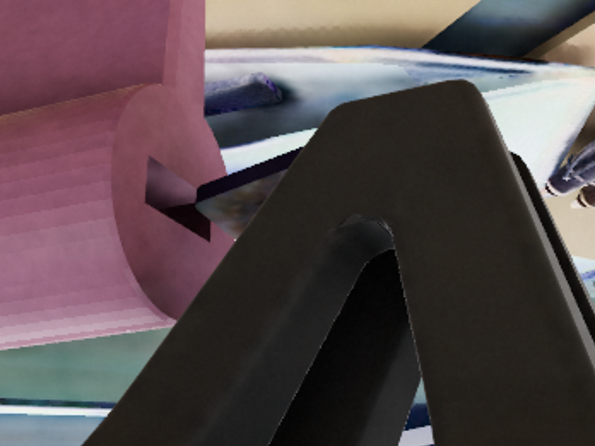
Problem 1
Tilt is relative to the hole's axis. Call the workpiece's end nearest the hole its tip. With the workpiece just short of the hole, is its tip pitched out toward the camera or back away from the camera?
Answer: Back away from the camera
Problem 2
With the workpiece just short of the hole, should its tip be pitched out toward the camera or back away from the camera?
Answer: Out toward the camera
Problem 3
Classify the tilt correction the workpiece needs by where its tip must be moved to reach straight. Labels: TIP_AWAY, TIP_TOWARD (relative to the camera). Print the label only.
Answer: TIP_TOWARD
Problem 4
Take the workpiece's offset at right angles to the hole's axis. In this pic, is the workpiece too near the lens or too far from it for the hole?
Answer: Too far
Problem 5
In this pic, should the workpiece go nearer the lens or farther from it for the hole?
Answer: Nearer
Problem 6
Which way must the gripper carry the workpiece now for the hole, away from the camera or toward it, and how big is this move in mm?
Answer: Toward the camera, 2.4 mm.
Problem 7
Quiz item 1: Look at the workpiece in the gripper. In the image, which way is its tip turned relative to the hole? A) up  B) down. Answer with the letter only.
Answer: B
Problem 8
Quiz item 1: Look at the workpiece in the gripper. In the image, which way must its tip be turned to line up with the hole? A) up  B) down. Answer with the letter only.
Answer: A
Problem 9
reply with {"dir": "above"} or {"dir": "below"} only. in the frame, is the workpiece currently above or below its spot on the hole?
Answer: {"dir": "below"}
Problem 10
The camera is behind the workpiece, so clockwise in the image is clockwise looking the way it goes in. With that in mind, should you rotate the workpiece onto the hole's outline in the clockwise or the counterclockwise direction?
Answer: Rotate it in the counterclockwise direction.
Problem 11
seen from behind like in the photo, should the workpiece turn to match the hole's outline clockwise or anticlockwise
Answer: anticlockwise
